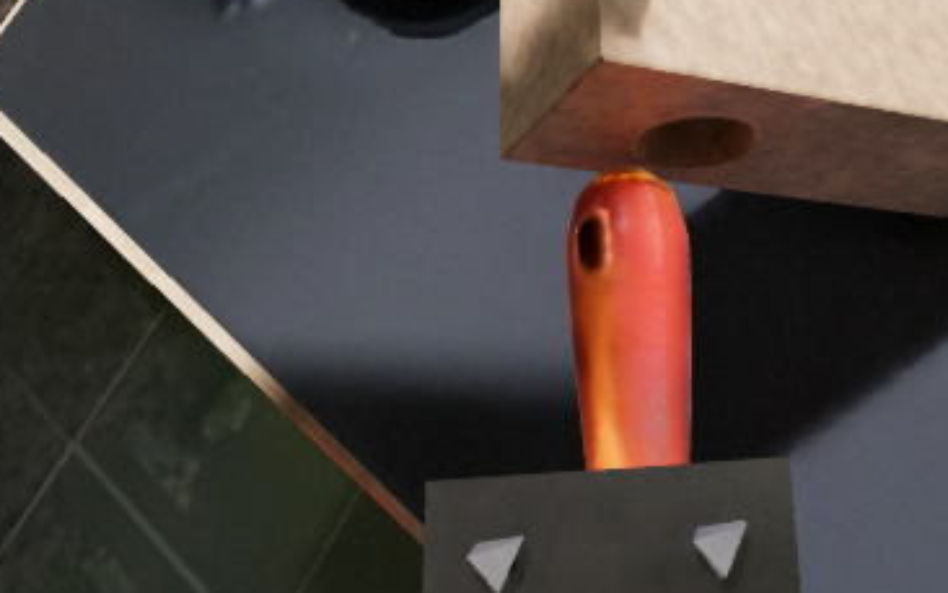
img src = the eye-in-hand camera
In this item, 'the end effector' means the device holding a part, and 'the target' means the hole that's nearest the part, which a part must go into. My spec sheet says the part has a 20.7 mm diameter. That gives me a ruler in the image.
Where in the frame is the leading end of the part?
(623, 172)
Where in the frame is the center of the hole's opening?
(696, 143)
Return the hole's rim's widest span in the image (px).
125
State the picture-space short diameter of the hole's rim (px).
50
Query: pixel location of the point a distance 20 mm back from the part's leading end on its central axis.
(629, 289)
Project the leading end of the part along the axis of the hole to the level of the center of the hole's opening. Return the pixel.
(622, 145)
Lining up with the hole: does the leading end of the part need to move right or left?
right
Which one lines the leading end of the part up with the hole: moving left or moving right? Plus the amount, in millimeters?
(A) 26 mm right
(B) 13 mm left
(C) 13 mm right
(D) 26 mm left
C
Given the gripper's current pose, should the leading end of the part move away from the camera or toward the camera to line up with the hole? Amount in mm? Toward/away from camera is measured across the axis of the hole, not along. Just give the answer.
2 mm away
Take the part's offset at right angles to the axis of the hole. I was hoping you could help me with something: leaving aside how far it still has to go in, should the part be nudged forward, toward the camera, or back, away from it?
back
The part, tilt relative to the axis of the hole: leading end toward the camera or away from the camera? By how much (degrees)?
6 degrees toward
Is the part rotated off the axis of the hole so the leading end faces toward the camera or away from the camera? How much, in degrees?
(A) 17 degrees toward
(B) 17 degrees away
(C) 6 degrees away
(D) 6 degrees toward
D
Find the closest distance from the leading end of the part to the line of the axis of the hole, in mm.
13
